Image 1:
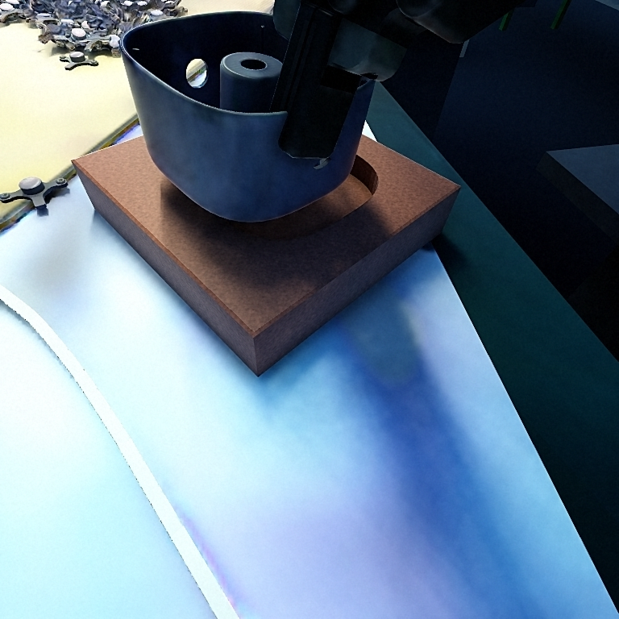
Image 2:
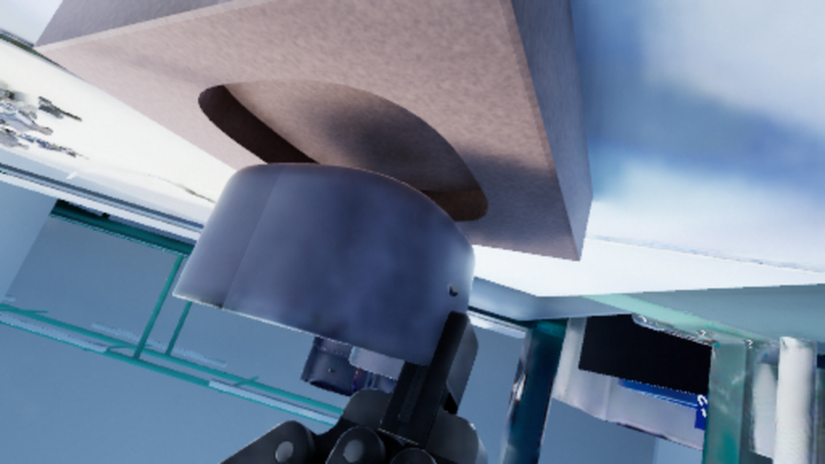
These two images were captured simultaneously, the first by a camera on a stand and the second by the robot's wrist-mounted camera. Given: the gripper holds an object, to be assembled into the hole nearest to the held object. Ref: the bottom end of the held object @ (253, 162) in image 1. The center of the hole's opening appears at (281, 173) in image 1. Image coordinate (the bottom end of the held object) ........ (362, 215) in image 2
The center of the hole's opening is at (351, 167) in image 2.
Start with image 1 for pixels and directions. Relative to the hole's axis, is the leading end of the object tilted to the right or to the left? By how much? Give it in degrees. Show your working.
Leading end at (253, 162)
30 mm back along its center line: (253, 92)
If it were straight, that would be at (248, 92)
The difference has a component of 4.9 px to the right
At about 2.59 px/mm, that's 4.9 / 2.59 = 1.9 mm
Its tail end leans asin(1.9 / 30) = 4° that way, so its leading end points to the left
=> 4° left
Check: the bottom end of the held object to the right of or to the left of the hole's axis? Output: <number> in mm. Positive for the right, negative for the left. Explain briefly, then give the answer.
Leading end at (253, 162), hole at (281, 173)
Gap along the axis ≈ 10.9 mm
Pushed straight in, it lands at (254, 183)
Its miss has a component of 27.2 px to the left
Scale that way ≈ 2.07 px/mm
Offset = 27.2 / 2.07 = 13.1 mm
=> -13.1
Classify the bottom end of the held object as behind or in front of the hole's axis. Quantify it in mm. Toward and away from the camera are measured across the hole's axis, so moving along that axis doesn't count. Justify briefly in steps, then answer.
Image 1: leading end at (253, 162), hole at (281, 173)
Image 2: leading end at (362, 215), hole at (351, 167)
Let g be the gap along the axis, d the offset away from image 1's camera, and s the offset to the right in image 1
s ≈ -13.1 mm
In image 1 it looks 4.3 mm out along the axis: 0.84 g + 0.54 d + 0.02 s = 4.3
In image 2 it looks 9.1 mm across the axis (right is positive): -1.0 d - 0.05 s = 9.1
Solving: g = 10.9 mm, d = -8.4 mm
=> 8.4 mm in front
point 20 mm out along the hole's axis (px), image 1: (281, 133)
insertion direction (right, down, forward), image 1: [-0.06, 0.61, 0.79]
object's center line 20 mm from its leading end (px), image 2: (345, 268)
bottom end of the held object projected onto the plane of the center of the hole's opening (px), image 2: (371, 187)
